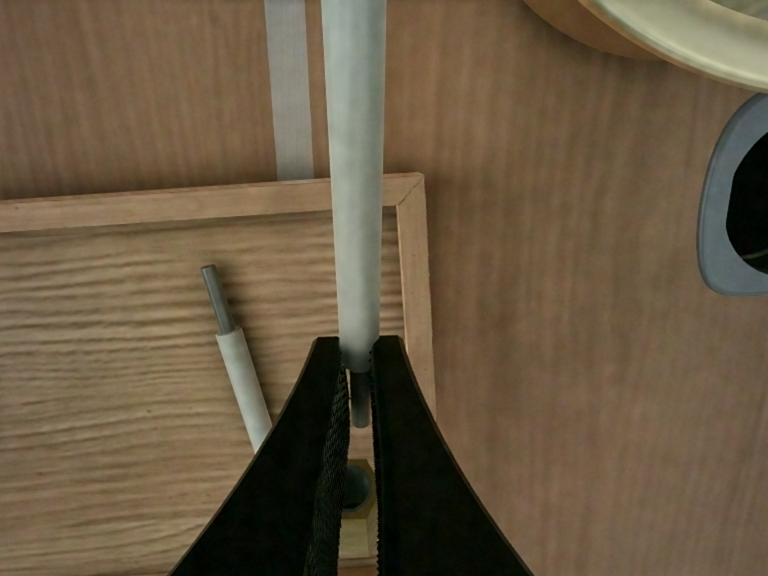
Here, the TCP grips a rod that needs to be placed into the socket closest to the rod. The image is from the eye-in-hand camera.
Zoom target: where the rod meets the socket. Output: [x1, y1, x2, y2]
[260, 300, 480, 520]
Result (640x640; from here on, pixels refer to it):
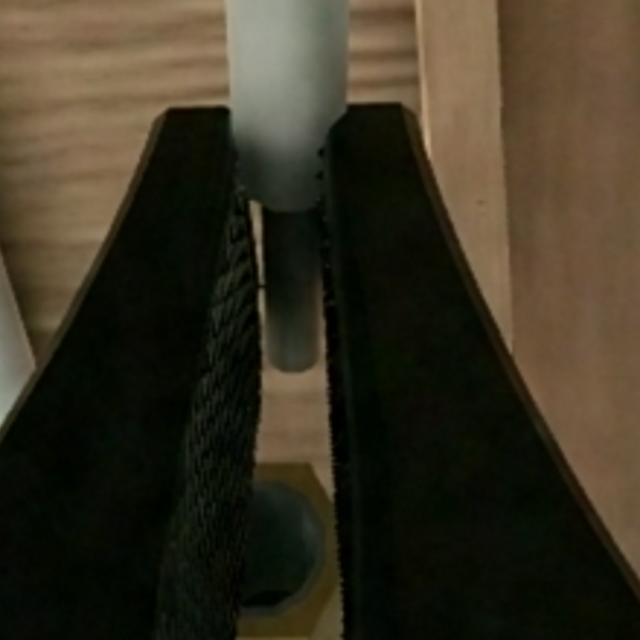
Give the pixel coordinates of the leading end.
(293, 351)
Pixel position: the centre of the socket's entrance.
(259, 547)
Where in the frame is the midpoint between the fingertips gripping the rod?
(294, 168)
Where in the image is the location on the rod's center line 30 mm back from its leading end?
(289, 92)
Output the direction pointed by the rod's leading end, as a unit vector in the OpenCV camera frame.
[-0.02, 0.78, 0.63]
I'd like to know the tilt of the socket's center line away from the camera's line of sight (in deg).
18°
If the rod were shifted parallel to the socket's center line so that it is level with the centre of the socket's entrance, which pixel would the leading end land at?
(298, 436)
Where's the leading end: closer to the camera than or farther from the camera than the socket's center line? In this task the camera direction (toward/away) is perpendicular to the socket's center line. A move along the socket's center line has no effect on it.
Farther
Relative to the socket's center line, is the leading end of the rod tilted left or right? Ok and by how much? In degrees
Left, 2°
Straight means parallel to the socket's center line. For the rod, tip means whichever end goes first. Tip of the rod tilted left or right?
Left
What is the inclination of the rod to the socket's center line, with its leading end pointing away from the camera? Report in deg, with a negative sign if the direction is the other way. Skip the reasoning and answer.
-10
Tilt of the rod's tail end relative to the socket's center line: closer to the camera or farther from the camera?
Farther
